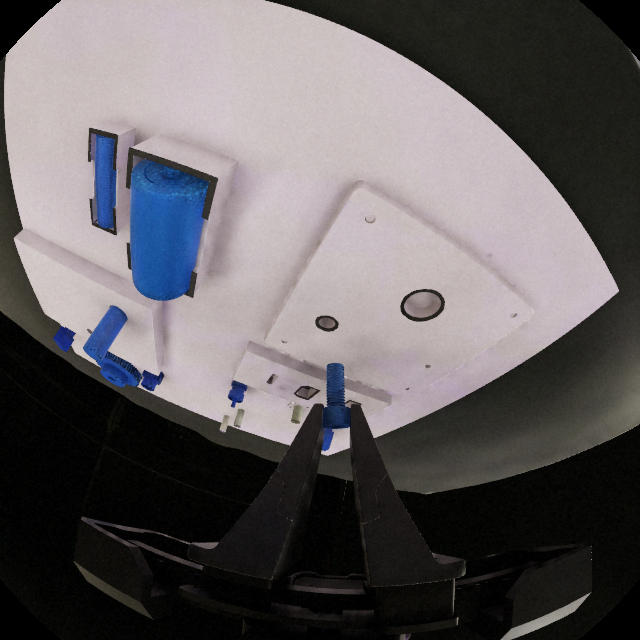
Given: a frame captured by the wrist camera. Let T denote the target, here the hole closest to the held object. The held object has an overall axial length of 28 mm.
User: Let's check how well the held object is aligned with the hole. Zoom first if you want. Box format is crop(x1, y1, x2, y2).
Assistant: crop(270, 310, 410, 450)
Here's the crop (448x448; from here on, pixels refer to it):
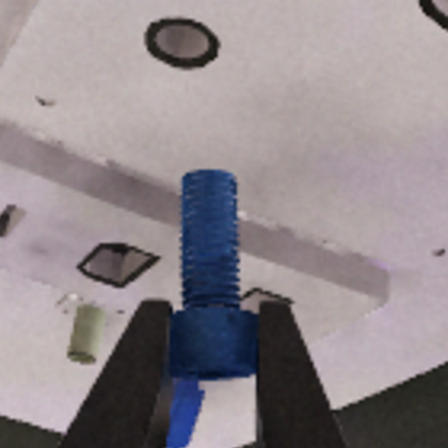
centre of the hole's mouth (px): [182, 43]
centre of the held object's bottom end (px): [209, 179]
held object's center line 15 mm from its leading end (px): [211, 280]
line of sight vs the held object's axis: 68.6°
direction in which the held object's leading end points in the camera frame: [0.00, -0.86, 0.51]
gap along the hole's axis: 25.2 mm
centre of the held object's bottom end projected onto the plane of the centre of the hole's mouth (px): [227, 47]
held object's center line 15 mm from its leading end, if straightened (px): [196, 272]

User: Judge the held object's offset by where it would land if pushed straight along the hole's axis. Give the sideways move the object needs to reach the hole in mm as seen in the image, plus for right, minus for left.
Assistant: -7.3 mm

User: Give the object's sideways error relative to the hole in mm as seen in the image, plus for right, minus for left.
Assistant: +7.3 mm

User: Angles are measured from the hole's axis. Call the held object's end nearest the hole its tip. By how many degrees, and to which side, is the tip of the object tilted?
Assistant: 8.8° to the left

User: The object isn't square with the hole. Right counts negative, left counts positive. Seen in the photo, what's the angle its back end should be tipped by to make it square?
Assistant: 8.8°

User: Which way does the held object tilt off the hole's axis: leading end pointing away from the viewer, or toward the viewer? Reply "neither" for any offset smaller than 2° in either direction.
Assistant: toward

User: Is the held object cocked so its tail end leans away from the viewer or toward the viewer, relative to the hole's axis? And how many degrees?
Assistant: 10.4° away
